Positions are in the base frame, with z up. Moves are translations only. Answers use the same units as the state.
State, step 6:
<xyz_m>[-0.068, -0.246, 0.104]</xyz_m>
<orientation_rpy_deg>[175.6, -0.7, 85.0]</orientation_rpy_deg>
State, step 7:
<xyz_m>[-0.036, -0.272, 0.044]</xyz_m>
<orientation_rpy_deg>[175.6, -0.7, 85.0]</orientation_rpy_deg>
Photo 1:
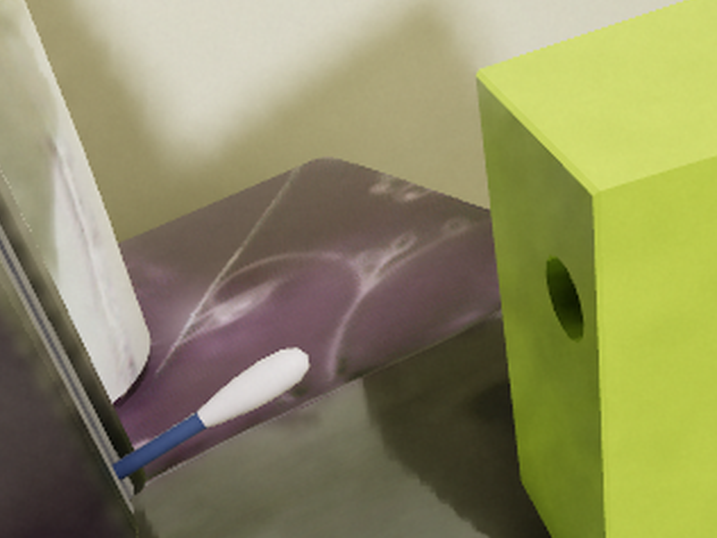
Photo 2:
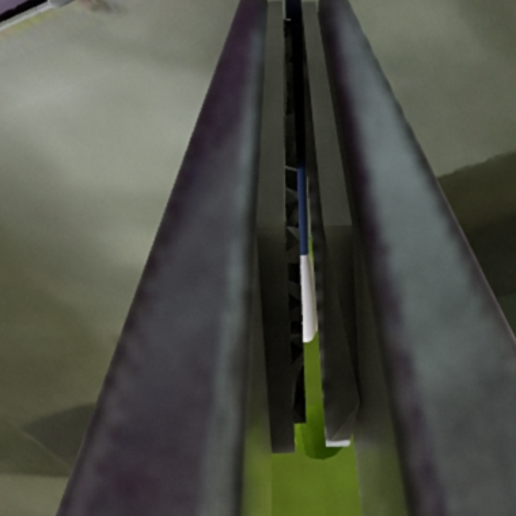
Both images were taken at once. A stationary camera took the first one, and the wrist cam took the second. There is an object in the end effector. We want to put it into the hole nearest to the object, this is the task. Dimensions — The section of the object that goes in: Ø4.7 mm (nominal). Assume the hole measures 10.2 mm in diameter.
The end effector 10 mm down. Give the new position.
[-0.036, -0.272, 0.034]

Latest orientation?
[175.6, -0.7, 85.0]

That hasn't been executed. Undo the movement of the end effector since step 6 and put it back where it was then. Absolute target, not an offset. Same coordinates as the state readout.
[-0.068, -0.246, 0.104]
